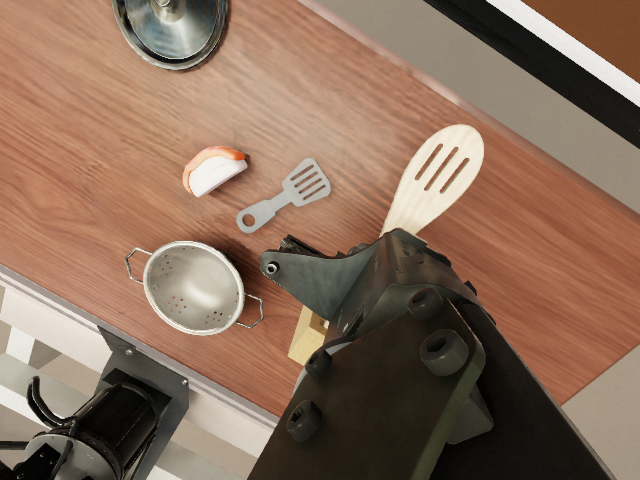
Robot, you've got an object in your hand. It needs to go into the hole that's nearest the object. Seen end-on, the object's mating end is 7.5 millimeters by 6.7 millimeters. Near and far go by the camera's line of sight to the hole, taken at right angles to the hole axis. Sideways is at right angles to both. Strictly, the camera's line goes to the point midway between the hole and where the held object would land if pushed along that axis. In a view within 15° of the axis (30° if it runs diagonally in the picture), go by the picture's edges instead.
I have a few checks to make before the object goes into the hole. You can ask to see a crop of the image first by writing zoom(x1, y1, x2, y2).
zoom(280, 280, 380, 380)
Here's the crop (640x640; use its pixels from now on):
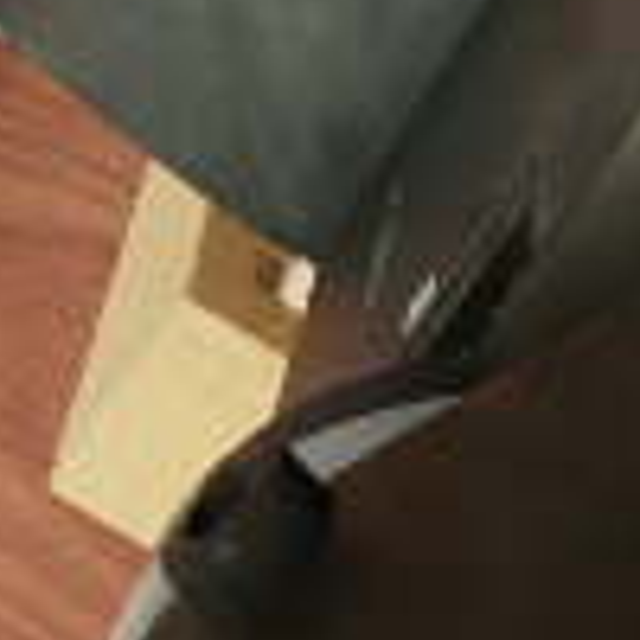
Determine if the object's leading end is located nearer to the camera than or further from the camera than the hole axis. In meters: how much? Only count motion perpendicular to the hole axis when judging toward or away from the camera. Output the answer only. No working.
Nearer, 0.003 m
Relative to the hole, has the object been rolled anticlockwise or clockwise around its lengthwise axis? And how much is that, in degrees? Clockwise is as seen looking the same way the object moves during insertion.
Unclear from this view: probably between 33.0° clockwise and 10.0° anticlockwise. A closer look or another angle would help.
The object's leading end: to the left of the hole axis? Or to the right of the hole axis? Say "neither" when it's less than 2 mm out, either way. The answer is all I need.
Right
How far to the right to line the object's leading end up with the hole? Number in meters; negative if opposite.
-0.003
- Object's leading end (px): [307, 301]
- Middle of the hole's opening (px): [286, 284]
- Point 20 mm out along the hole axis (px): [382, 155]
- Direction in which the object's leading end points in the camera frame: [-0.46, 0.78, 0.43]
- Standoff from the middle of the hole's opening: 0.002 m
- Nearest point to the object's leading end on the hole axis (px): [295, 272]
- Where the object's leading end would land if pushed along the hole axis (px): [298, 313]
